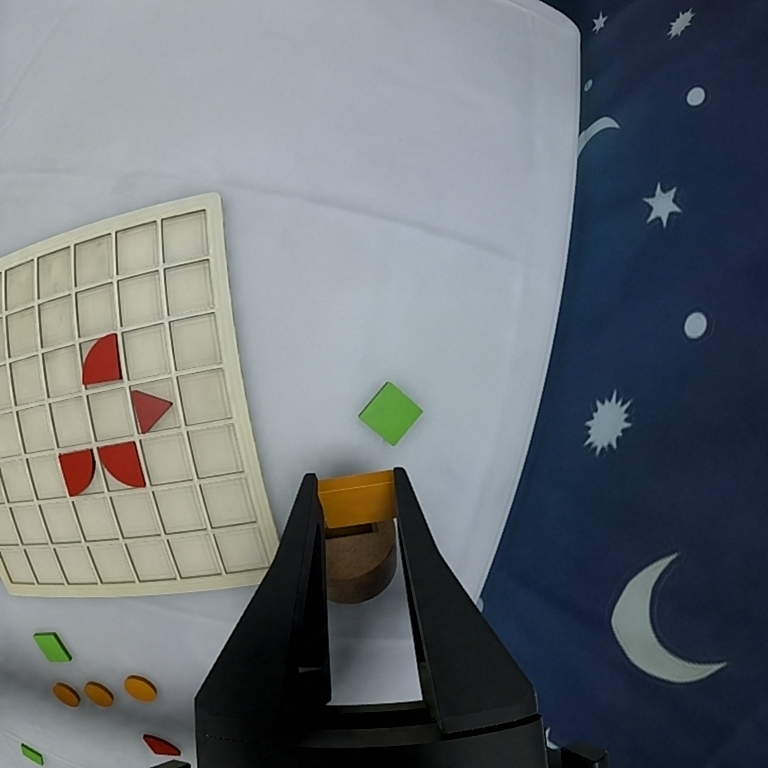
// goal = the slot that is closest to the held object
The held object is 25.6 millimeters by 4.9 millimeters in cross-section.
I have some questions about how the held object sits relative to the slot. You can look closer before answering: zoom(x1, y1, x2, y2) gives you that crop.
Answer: zoom(270, 450, 460, 640)
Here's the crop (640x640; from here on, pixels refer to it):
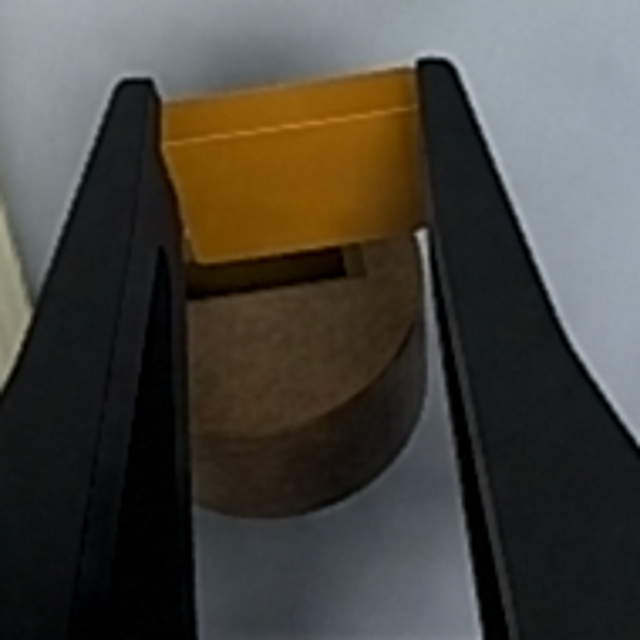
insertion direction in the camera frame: [0.04, 0.79, 0.61]
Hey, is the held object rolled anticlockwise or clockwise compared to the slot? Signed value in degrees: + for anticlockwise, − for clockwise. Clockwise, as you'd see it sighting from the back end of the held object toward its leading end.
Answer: -1
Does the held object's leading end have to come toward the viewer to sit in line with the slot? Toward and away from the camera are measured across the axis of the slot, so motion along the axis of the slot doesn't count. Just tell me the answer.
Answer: no
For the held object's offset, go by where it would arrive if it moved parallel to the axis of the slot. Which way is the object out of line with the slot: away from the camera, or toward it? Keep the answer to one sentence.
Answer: It is out of line toward the camera.
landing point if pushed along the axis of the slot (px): (328, 343)
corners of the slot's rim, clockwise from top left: (142, 270), (339, 240), (347, 276), (145, 307)
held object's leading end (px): (310, 229)
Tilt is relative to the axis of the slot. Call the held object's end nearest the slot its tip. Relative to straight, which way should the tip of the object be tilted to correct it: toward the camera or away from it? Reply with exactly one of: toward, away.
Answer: toward
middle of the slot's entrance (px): (243, 274)
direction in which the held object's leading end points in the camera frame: [0.04, 0.73, 0.69]
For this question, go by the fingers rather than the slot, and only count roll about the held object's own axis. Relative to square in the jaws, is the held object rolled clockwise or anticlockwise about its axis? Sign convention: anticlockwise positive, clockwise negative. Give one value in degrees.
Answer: 5
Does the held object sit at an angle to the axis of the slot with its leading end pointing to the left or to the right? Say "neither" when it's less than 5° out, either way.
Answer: neither
